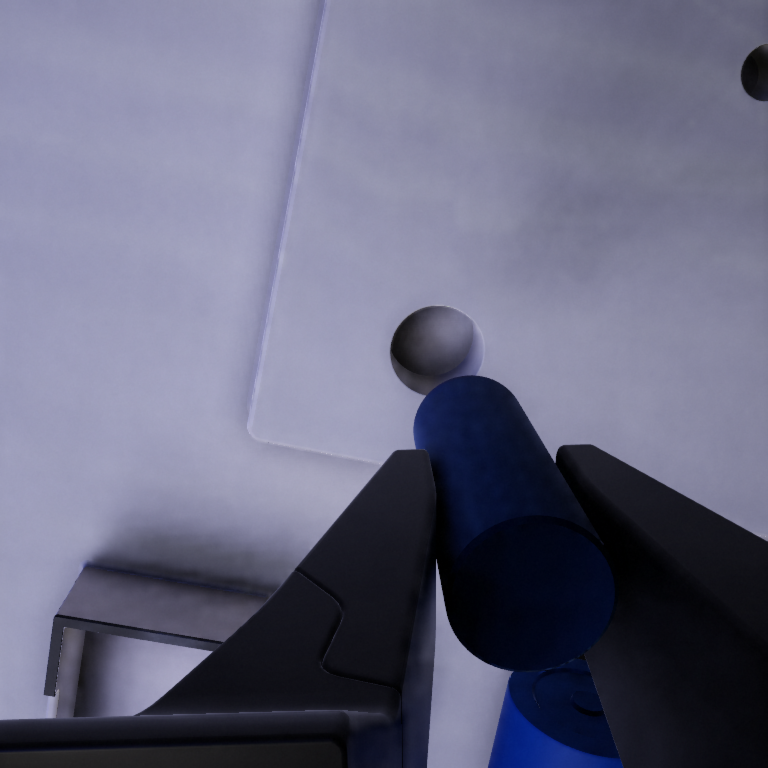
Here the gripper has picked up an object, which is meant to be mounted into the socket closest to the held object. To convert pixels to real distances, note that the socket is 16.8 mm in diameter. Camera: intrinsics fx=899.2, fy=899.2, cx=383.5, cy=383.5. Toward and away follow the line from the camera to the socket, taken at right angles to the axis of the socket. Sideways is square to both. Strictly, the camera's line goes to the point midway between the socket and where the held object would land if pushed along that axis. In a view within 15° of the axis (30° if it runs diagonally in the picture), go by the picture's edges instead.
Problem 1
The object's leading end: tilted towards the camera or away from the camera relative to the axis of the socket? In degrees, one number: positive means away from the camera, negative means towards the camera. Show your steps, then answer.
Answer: If it were straight, the object would be seen about 21° from end-on
It's seen about 20° from end-on
Its tail end leans 21 - 20 = 1° towards the camera, so its leading end points away from the camera
Final answer: 1

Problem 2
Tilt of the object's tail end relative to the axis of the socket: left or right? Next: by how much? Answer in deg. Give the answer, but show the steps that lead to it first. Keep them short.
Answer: Leading end at [468, 428]
30 mm back along its center line: [500, 513]
If it were straight, that would be at [503, 515]
The difference has a component of 1.3 px left
At about 8.92 px/mm, that's 1.3 / 8.92 = 0.1 mm
Its tail end leans asin(0.1 / 30) = 0° that way
Final answer: 0°

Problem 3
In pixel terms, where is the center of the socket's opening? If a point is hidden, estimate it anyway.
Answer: [437, 351]

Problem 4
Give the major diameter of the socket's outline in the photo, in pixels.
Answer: 93 px

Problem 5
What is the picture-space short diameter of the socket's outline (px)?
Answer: 89 px

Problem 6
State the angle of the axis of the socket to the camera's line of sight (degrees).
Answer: 15°

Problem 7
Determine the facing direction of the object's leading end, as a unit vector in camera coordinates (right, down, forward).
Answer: [-0.03, -0.27, 0.96]

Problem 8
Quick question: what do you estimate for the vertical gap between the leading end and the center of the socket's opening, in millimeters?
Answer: 35.0 mm

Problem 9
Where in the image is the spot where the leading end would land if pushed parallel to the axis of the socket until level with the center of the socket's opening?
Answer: [444, 365]

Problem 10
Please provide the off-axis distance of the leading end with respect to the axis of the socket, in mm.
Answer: 2.8 mm
